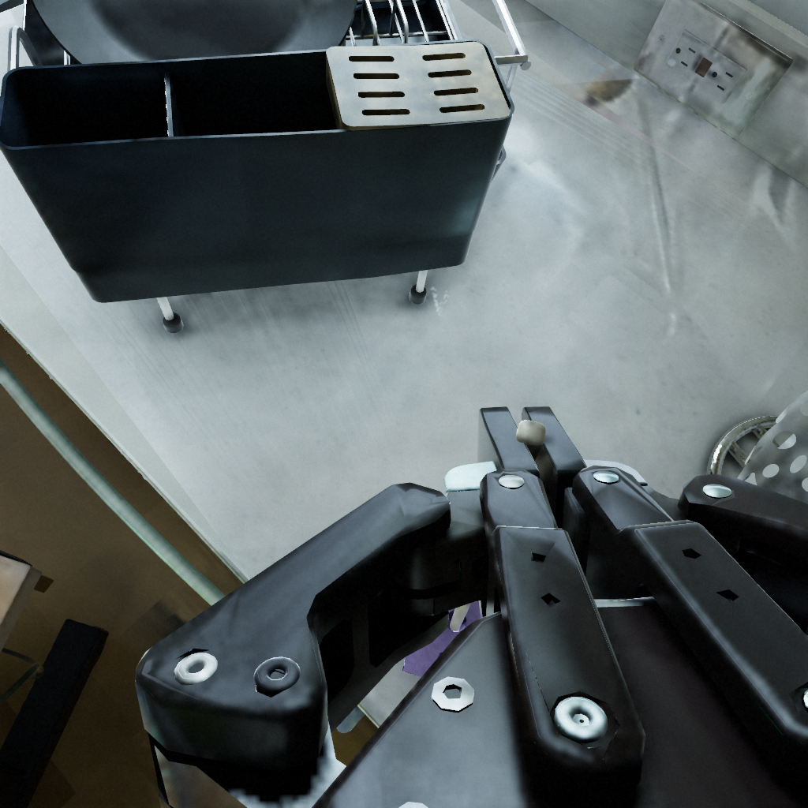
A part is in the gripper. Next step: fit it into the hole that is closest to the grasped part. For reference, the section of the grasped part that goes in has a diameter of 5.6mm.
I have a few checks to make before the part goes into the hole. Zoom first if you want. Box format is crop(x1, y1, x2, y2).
crop(400, 570, 500, 670)
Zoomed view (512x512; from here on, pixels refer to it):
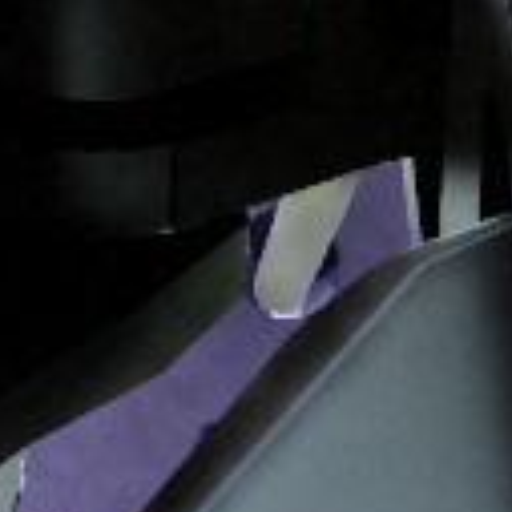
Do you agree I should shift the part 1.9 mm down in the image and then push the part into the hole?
No. That move goes the wrong way. Tilt the part's rear end 7° left and 19° down in the image, pivoting on its leading end. Move the part 1.9 mm up in the image. Then guide it straight in.
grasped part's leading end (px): (279, 289)
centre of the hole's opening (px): (286, 263)
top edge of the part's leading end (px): (278, 262)
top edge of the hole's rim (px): (285, 207)
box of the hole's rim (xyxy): [234, 208, 339, 318]
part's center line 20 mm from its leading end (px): (295, 249)
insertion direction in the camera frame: [0.13, 0.19, 0.97]
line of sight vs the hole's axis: 8°
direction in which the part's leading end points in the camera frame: [-0.01, 0.50, 0.87]
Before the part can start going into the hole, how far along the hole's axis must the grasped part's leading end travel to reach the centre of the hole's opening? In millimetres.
Unclear when looking along the axis: about 0 to 30 mm. A look from the side would help.
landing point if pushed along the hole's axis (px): (281, 282)
